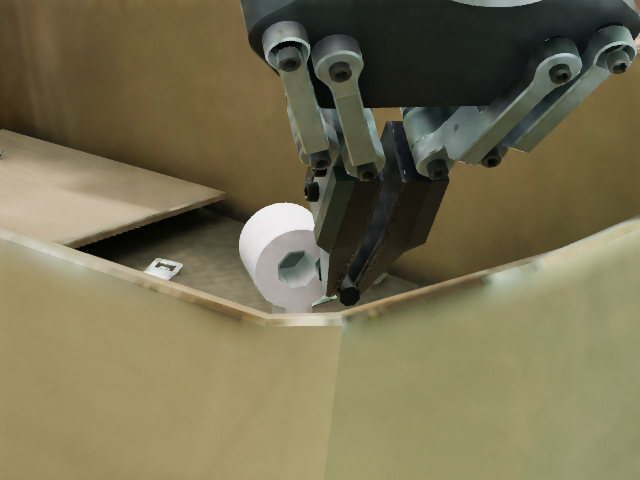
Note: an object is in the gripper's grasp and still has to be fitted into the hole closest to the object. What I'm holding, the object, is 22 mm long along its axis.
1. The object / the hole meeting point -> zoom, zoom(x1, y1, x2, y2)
zoom(230, 160, 400, 330)
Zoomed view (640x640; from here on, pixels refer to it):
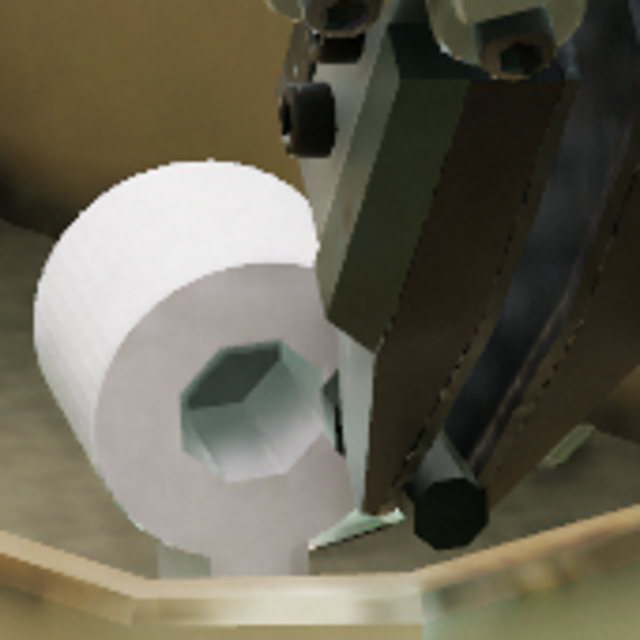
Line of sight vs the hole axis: 29 deg
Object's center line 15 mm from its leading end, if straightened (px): [432, 485]
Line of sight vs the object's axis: 27 deg
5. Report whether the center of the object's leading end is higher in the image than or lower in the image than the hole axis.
Higher
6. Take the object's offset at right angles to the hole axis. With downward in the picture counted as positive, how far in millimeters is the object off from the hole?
-1.7 mm
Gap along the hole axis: 4.2 mm
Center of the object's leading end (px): [377, 401]
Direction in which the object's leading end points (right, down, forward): [-0.24, -0.37, 0.90]
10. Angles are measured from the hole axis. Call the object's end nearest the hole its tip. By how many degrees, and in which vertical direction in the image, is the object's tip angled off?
2° down
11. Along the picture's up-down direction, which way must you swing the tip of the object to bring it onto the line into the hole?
Upward
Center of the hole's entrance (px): [252, 411]
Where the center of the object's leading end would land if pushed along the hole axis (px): [362, 378]
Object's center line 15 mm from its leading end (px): [428, 479]
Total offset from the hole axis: 8.7 mm
